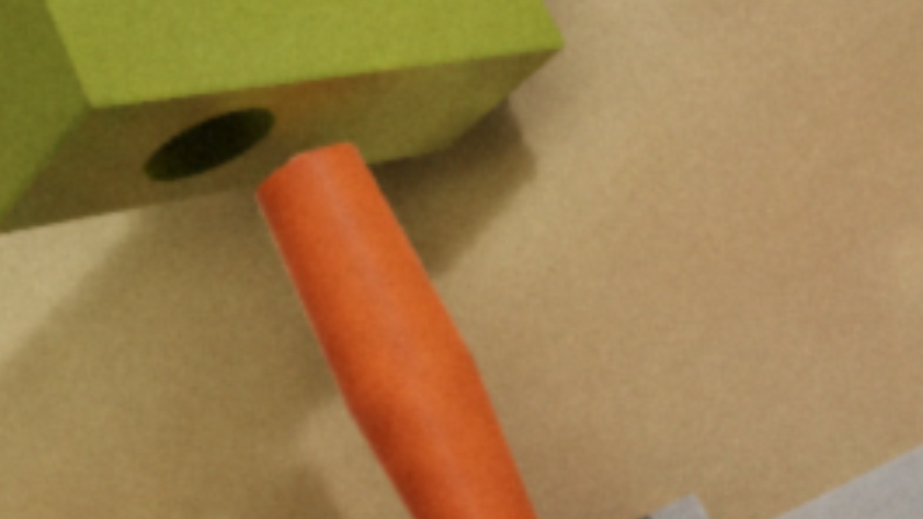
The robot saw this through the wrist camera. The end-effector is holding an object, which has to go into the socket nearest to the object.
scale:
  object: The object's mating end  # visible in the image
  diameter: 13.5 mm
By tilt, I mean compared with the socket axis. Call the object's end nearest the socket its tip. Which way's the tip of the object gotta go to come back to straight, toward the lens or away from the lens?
Away

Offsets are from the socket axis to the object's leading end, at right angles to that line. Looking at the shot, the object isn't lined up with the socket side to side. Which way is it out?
Right

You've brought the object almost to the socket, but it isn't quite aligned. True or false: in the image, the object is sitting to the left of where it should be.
False
